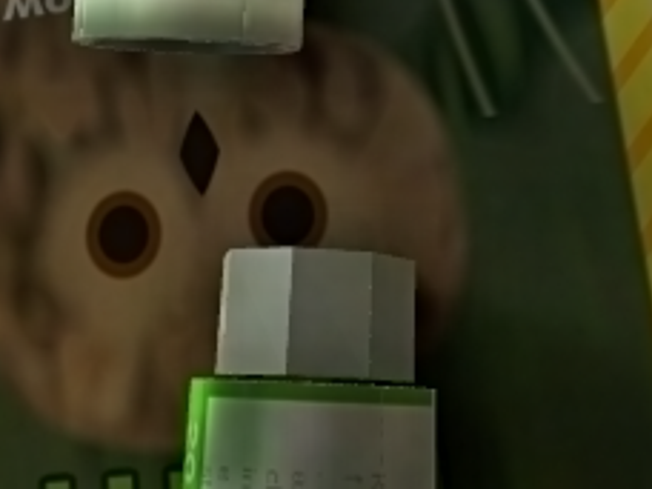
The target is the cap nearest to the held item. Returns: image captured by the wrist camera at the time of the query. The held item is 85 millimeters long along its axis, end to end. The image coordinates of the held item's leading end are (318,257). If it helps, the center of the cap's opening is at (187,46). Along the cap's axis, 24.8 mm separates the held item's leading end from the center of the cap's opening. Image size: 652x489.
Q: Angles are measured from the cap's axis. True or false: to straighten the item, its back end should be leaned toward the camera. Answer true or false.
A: false
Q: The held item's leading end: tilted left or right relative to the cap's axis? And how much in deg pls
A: Right, 1°
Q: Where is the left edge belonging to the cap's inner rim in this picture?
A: (86,43)
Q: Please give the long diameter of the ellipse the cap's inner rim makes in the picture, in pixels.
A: 200 px
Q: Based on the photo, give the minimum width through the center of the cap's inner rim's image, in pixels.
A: 13 px
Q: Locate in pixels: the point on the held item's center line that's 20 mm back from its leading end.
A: (310,441)
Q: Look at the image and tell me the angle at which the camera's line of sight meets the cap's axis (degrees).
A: 87°
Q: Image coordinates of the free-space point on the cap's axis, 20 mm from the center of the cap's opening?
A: (178,212)
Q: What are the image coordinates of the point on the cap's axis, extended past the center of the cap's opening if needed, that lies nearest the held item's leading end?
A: (175,254)
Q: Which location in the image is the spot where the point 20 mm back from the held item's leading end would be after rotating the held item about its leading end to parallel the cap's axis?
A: (312,437)
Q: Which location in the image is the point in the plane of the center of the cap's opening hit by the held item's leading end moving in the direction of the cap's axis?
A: (324,51)
